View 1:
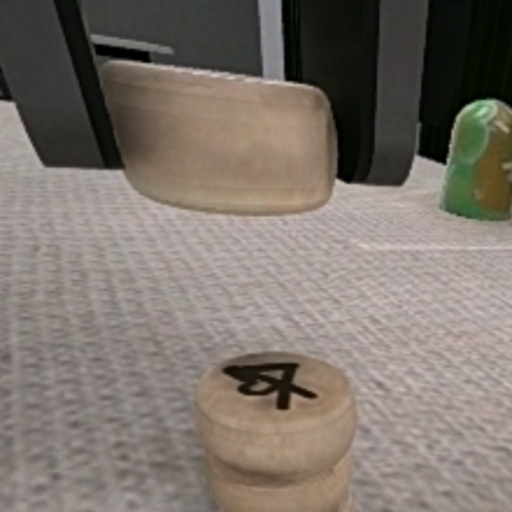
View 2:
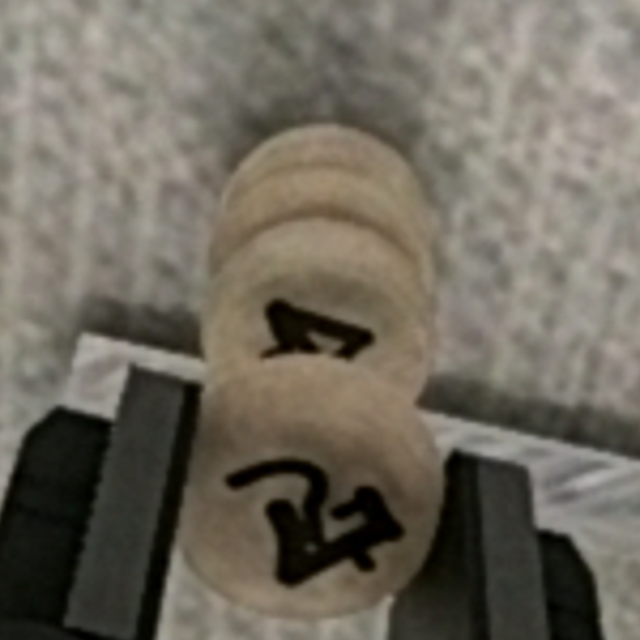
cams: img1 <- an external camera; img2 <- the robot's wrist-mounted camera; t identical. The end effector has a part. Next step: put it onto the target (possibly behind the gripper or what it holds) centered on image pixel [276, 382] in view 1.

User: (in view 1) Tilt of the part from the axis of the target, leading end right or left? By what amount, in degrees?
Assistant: Right, 1 degree
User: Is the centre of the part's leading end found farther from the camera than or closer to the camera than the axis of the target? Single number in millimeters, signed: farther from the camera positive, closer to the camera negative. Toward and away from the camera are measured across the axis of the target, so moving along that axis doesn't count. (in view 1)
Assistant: 5.2
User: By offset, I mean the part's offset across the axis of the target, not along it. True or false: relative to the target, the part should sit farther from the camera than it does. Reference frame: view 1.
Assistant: False
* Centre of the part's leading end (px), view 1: [237, 196]
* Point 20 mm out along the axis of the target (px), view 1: [260, 235]
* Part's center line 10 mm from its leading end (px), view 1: [221, 89]
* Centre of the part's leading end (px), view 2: [308, 453]
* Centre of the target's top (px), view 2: [316, 364]
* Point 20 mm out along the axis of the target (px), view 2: [307, 481]
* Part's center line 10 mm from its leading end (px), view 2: [302, 520]
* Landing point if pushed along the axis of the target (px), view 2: [319, 319]
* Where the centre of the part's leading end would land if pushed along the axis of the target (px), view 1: [259, 366]
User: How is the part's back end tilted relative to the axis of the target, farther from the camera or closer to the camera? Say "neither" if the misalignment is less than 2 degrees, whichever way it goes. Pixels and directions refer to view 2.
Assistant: neither
